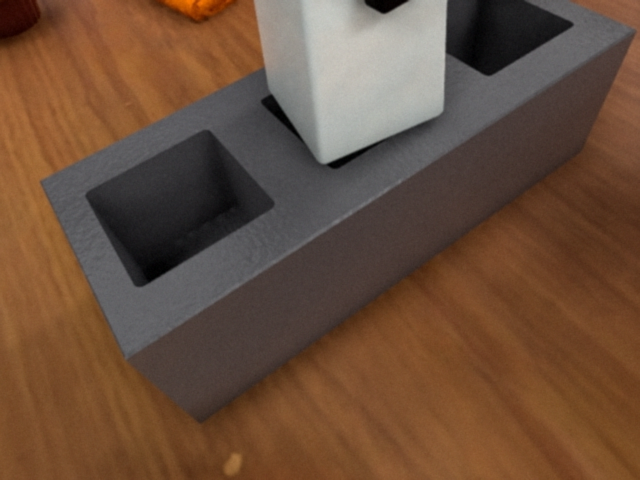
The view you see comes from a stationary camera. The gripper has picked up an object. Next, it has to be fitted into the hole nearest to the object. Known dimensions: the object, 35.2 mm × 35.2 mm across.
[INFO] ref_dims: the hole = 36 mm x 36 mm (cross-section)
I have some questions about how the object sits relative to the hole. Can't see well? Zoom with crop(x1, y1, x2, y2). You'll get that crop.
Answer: crop(180, 0, 550, 370)
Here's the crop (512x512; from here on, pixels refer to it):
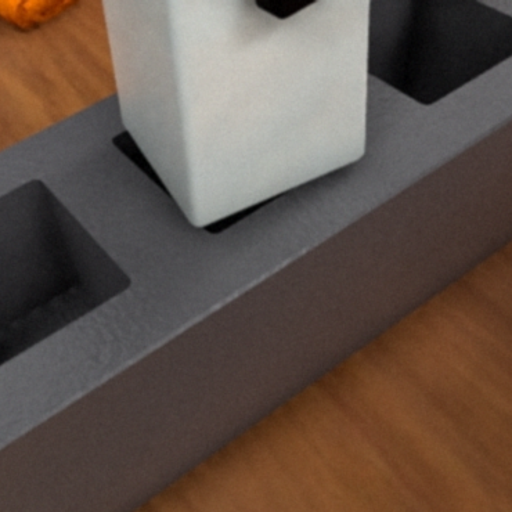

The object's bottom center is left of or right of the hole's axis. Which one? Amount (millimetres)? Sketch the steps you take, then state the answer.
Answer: Bottom at (237, 140), hole at (232, 142)
Gap along the axis ≈ 1.4 mm
Pushed straight in, it lands at (238, 146)
Its miss has a component of 5.7 px right
Scale that way ≈ 5.12 px/mm
Offset = 5.7 / 5.12 = 1.1 mm
Answer: 1.1 mm right

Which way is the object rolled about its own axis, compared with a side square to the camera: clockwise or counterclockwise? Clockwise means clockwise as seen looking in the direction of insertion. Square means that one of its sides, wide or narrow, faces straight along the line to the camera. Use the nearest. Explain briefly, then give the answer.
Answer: Across its bottom, its midline runs from (155, 174) to (316, 107)
Square to the camera, that would run from (147, 148) to (329, 131)
So it's rolled about 25° counterclockwise
Answer: counterclockwise

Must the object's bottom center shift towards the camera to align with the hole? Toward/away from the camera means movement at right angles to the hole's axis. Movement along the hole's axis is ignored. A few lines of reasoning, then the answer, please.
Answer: Bottom at (237, 140), hole at (232, 142)
Gap along the axis ≈ 1.4 mm
Pushed straight in, it lands at (238, 146)
Its miss has a component of 4.6 px towards the camera
Scale that way ≈ 3.32 px/mm
Offset = 4.6 / 3.32 = 1.4 mm
Answer: no

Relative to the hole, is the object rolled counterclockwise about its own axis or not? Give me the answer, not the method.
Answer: no
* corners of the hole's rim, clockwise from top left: (108, 139), (247, 65), (365, 144), (212, 237)
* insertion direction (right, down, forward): [0.11, 0.58, 0.81]
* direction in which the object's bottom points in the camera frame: [0.11, 0.56, 0.82]
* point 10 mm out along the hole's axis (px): (228, 98)
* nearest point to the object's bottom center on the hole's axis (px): (231, 136)
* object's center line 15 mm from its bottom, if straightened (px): (233, 70)
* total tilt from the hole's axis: 1°
